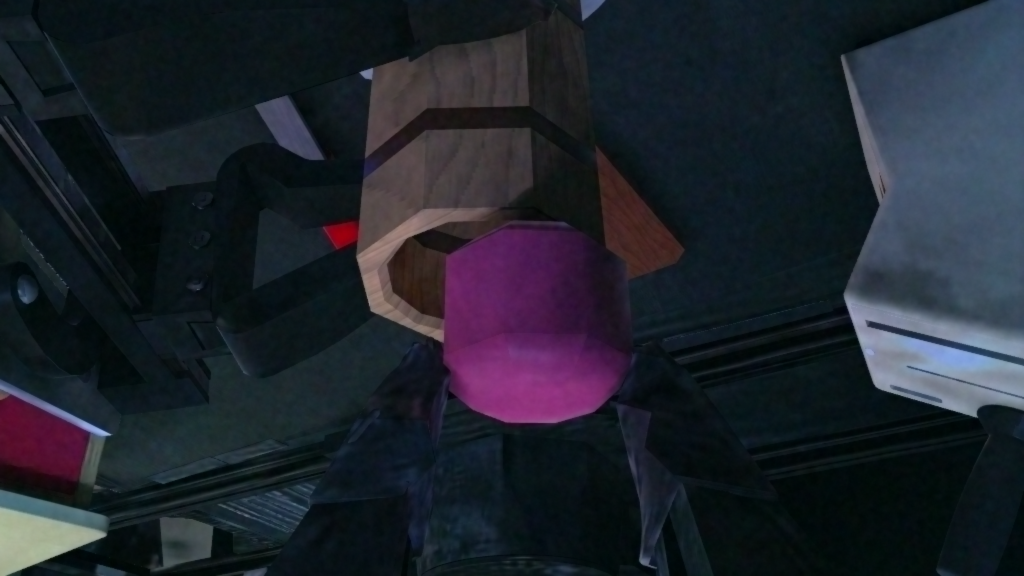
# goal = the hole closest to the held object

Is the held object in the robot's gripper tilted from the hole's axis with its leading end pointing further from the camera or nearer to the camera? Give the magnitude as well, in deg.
nearer, 5°
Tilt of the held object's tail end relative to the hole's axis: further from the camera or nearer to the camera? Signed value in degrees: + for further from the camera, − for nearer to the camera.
+5
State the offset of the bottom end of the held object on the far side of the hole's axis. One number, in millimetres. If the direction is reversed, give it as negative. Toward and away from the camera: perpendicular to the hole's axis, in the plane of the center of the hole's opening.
-16.3
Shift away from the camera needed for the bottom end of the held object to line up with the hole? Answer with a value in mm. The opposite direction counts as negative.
+16.3
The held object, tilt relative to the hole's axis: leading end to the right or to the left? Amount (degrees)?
right, 1°
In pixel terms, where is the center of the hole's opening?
(483, 281)
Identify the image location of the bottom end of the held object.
(532, 251)
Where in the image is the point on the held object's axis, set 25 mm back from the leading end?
(536, 401)
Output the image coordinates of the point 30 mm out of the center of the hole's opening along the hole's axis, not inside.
(484, 441)
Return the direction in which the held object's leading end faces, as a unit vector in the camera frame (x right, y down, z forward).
[-0.01, -0.88, 0.47]
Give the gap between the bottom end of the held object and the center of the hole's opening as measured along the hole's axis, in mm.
5.2 mm
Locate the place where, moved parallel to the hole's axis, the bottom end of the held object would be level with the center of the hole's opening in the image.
(531, 225)
